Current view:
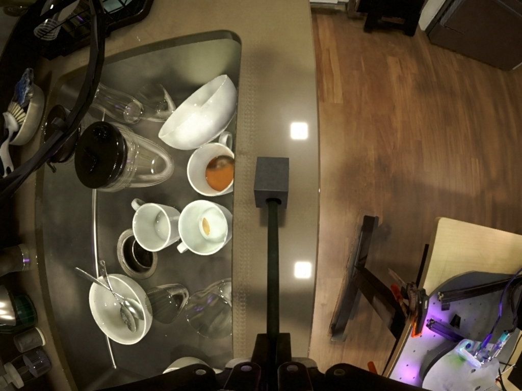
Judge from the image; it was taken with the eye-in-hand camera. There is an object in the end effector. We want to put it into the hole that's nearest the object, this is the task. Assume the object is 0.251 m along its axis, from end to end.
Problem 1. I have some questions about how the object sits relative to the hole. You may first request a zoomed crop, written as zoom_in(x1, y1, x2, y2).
zoom_in(220, 150, 320, 250)
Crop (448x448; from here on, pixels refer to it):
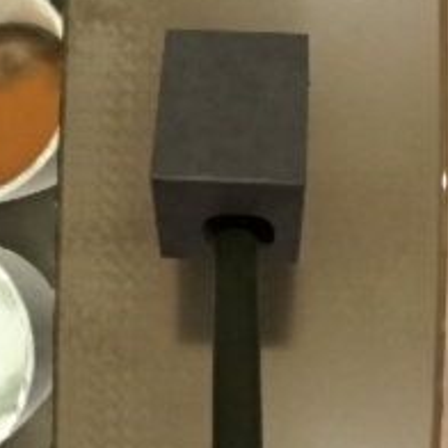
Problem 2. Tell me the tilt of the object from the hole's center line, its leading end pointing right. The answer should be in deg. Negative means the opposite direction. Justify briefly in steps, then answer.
Leading end at (235, 239)
30 mm back along its center line: (236, 384)
If it were straight, that would be at (225, 401)
The difference has a component of 10.3 px right
At about 6.29 px/mm, that's 10.3 / 6.29 = 1.6 mm
Its back end leans asin(1.6 / 30) = 3° that way, so its leading end points left
Answer: -3
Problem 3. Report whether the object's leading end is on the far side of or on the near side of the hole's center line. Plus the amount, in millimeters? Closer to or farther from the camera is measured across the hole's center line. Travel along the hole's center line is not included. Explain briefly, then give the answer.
Leading end at (235, 239), hole at (238, 233)
Gap along the axis ≈ 2.9 mm
Pushed straight in, it lands at (236, 225)
Its miss has a component of 8.4 px to the near side
Scale that way ≈ 2.8 px/mm
Offset = 8.4 / 2.8 = 3.0 mm
Answer: Near side, 3.0 mm
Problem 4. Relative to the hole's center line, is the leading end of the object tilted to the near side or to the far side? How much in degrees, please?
Far side, 12°
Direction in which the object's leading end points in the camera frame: [0.02, -0.73, 0.68]
